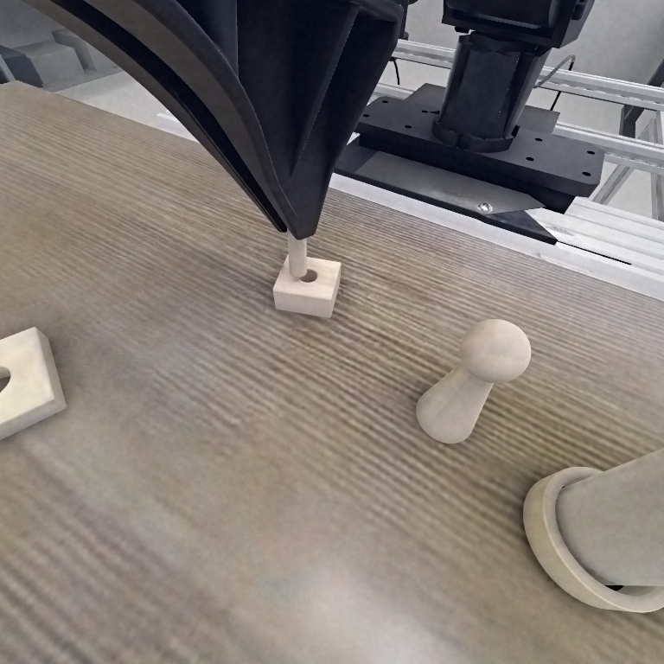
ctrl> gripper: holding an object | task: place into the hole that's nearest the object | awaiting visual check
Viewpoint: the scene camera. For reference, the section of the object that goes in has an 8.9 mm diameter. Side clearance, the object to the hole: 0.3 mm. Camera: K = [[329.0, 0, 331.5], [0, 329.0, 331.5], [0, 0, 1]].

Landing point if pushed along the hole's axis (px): (298, 277)
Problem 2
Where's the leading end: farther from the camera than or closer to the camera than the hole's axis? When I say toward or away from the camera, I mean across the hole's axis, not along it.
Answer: Closer
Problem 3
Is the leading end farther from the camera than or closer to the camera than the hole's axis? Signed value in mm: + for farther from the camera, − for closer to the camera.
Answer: -1.8
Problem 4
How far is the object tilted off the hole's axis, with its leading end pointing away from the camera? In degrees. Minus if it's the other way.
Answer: -7
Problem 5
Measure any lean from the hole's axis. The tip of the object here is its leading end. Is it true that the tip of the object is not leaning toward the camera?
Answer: No
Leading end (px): (298, 272)
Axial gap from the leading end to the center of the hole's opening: 3.5 mm
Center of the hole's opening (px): (307, 275)
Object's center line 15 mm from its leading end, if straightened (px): (296, 249)
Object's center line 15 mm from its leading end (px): (297, 247)
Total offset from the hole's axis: 5.3 mm
